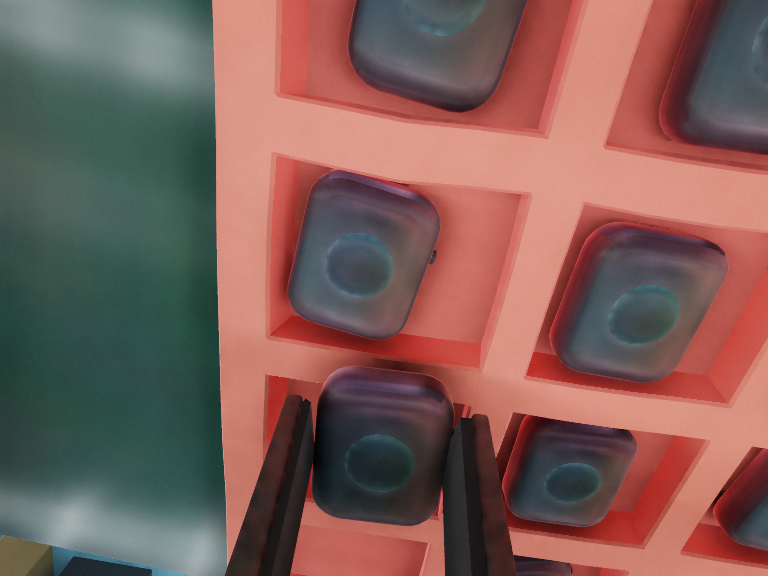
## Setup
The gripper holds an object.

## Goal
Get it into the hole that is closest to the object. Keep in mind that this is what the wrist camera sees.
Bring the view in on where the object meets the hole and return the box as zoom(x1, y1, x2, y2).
zoom(140, 110, 600, 570)
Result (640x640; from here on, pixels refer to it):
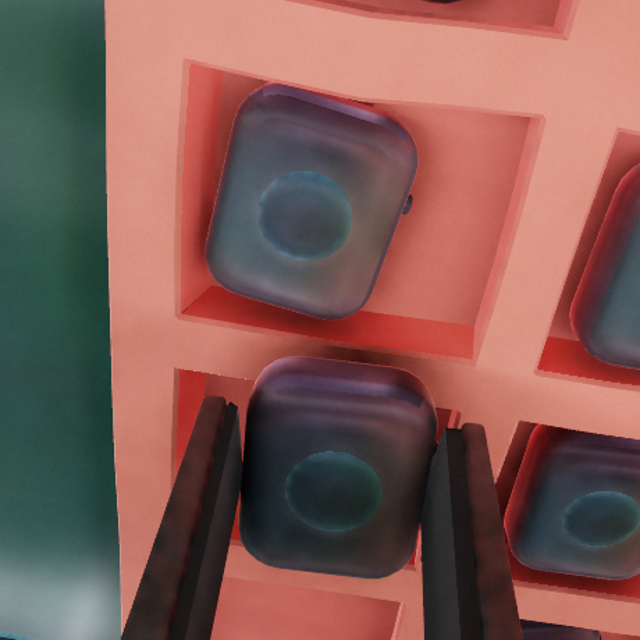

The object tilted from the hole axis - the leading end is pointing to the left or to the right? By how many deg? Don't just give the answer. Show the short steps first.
Leading end at (336, 453)
10 mm back along its center line: (333, 484)
If it were straight, that would be at (333, 488)
The difference has a component of 0.2 px to the right
At about 4.81 px/mm, that's 0.2 / 4.81 = 0.0 mm
Its back end leans asin(0.0 / 10) = 0° that way
=> 0°

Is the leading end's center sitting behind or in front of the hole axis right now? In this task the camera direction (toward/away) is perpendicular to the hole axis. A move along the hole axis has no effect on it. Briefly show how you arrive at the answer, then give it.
Leading end at (336, 453), hole at (306, 477)
Gap along the axis ≈ 10.9 mm
Pushed straight in, it lands at (338, 421)
Its miss has a component of 59.4 px toward the viewer
Scale that way ≈ 3.12 px/mm
Offset = 59.4 / 3.12 = 19.0 mm
=> In front

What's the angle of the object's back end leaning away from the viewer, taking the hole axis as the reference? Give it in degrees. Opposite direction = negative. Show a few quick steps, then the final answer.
If it were straight, the object would be seen about 43° from end-on
It's seen about 37° from end-on
Its back end leans 43 - 37 = 6° toward the viewer, so its leading end points away from the viewer
=> -6

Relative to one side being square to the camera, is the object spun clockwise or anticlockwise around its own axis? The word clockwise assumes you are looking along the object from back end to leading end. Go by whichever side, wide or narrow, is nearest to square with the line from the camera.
Clockwise

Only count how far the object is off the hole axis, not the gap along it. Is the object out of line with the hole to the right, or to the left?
right

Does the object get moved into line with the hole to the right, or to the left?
left
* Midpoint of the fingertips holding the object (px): (338, 450)
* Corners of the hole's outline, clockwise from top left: (178, 368), (462, 412), (416, 570), (172, 533)
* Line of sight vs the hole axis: 46°
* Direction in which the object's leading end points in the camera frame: [0.04, -0.29, 0.95]
